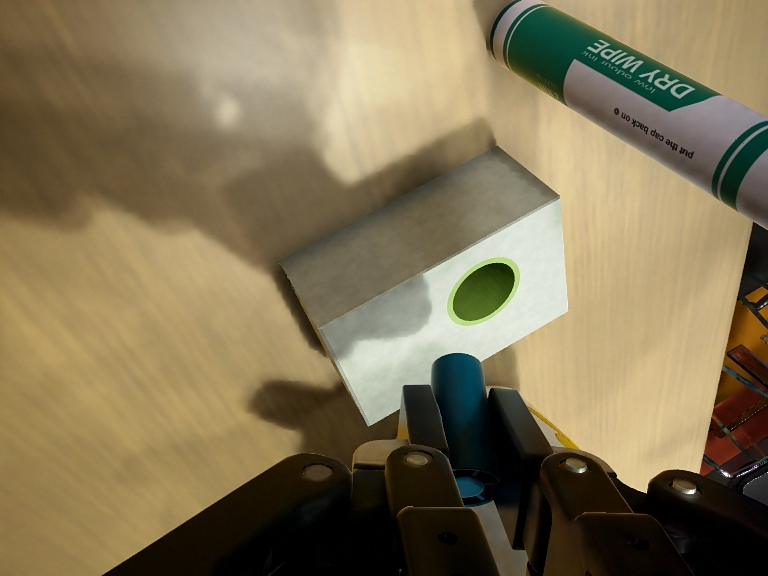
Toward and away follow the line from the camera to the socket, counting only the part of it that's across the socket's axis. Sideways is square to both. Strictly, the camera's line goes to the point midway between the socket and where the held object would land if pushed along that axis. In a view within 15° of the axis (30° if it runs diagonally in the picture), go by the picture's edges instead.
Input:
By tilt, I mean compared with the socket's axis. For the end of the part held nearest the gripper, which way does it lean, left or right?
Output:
left
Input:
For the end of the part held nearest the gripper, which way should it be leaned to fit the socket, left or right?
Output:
right
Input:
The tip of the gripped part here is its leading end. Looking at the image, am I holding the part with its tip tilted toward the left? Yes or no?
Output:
No
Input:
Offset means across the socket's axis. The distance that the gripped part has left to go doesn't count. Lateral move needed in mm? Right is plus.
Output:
19 mm
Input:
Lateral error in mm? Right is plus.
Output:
-19 mm
